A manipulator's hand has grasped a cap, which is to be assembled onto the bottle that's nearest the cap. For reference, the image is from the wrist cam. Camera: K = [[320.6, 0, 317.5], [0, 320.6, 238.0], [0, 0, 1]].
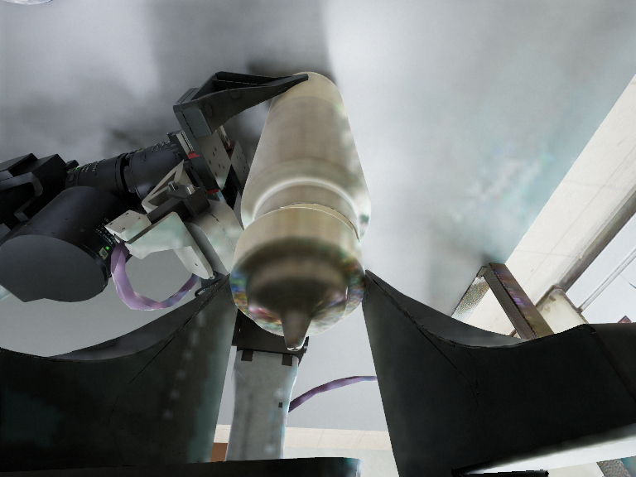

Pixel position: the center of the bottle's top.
(305, 248)
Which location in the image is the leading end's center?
(298, 258)
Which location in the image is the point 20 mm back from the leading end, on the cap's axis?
(298, 290)
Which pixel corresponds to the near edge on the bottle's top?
(307, 200)
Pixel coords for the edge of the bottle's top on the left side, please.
(250, 246)
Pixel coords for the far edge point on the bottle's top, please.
(304, 286)
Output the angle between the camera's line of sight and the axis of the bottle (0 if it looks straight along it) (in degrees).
40.2°
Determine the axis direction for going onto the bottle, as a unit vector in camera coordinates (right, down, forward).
[-0.02, -0.62, 0.78]
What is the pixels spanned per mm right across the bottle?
2.1
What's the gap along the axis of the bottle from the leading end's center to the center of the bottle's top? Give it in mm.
4.7 mm
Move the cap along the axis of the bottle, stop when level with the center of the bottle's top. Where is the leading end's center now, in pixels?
(299, 252)
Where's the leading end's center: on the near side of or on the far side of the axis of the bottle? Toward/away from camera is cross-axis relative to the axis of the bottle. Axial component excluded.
Far side
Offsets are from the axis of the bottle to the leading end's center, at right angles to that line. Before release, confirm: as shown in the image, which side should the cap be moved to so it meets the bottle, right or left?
Right
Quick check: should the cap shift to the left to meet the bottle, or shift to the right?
It should shift to the right.
